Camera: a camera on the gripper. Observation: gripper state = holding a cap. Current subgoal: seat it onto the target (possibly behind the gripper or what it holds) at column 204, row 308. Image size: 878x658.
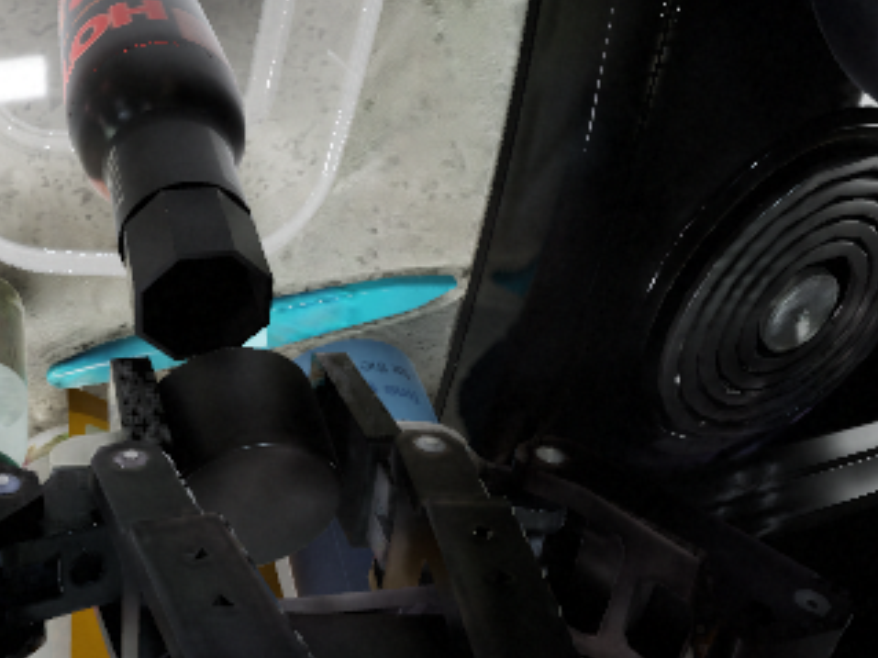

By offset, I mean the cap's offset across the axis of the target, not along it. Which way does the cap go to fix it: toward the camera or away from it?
Toward the camera, 16 mm.
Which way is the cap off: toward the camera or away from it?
Away from the camera, 16 mm.
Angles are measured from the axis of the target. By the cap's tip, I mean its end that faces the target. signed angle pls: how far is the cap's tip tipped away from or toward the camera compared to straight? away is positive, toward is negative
+6°
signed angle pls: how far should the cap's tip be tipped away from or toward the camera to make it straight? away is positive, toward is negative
-6°
